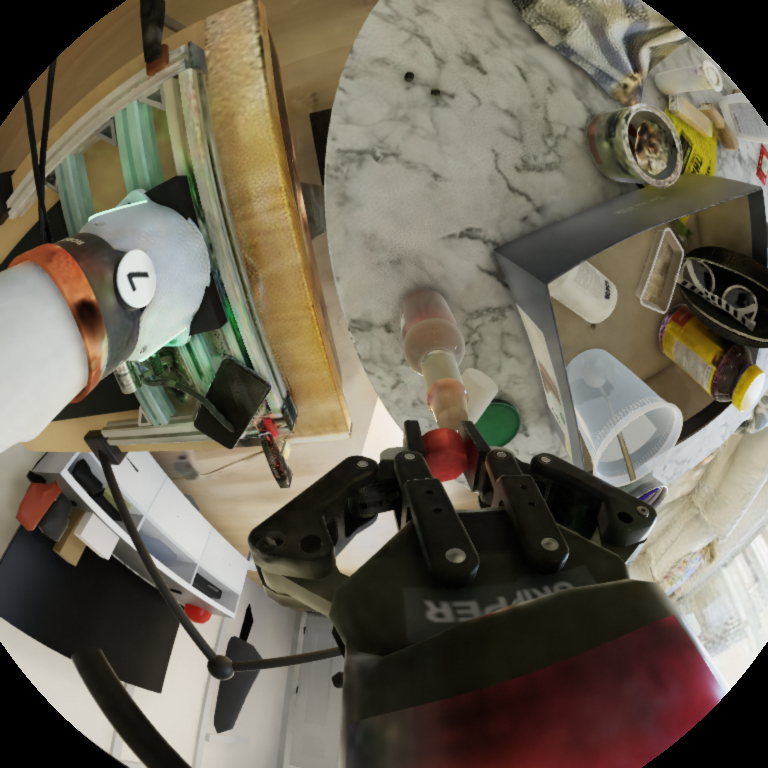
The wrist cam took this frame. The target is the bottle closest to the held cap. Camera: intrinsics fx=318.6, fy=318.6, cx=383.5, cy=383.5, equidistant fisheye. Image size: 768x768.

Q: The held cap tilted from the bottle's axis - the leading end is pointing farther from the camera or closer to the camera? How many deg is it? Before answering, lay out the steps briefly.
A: If it were straight, the held cap would be seen about 45° from end-on
It's seen about 45° from end-on
Its tail end leans 45 - 45 = 0°
Final answer: 0°

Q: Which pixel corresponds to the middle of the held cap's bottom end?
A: (439, 445)

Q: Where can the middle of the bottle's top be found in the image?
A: (452, 419)

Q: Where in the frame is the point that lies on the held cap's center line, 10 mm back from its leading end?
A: (442, 460)

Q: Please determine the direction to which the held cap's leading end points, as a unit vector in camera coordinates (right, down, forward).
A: [0.01, -0.55, 0.84]

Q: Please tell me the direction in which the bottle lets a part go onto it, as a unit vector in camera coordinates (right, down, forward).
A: [0.02, -0.55, 0.83]

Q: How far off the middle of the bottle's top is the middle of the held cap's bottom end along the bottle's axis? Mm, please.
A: 20.5 mm

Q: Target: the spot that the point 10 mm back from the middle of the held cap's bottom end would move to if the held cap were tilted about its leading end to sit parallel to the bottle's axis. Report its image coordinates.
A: (442, 460)

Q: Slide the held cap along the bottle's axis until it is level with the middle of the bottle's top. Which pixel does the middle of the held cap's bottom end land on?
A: (435, 420)

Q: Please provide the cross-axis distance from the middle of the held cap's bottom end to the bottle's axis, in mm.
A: 9.8 mm
